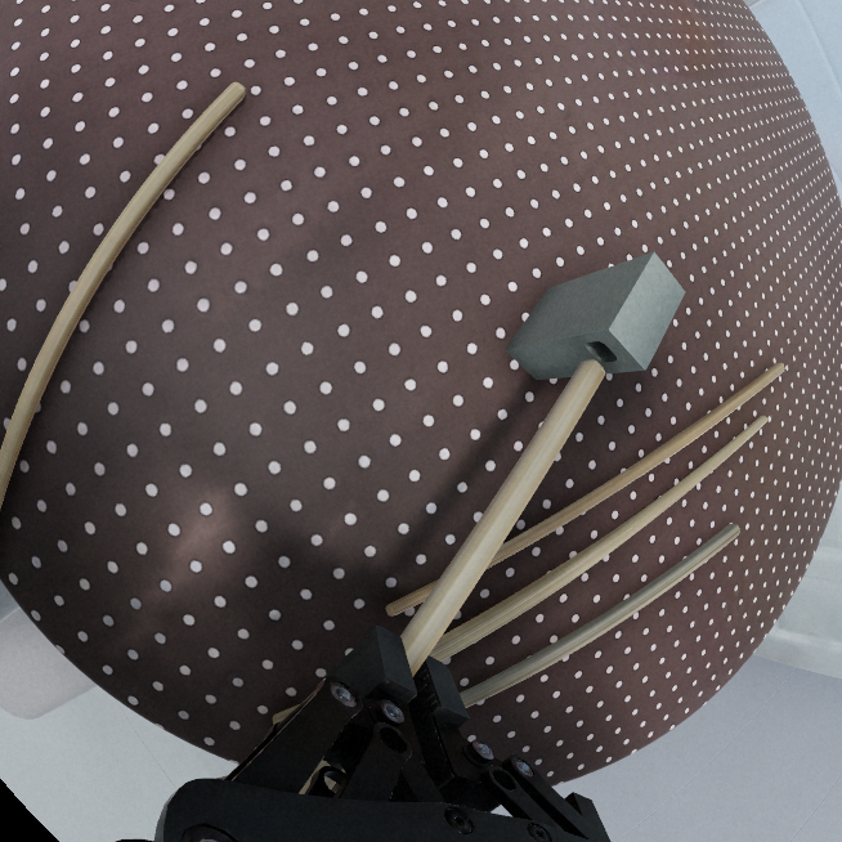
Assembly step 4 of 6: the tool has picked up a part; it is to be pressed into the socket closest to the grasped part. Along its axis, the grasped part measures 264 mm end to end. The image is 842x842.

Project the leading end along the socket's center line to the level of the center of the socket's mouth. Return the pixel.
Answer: [599, 357]
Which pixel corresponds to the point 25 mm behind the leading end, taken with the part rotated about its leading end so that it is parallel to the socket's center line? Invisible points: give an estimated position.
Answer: [550, 439]
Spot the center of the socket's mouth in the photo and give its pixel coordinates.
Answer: [600, 352]
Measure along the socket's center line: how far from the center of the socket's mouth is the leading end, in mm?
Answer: 2.8 mm
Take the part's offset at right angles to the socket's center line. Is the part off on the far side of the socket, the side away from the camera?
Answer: Yes
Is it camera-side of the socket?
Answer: No.
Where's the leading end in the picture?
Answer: [595, 365]
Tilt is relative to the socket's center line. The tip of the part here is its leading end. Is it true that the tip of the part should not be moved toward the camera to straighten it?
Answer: No
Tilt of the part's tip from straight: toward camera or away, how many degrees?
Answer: Away, 7°
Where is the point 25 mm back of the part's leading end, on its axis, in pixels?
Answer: [551, 435]
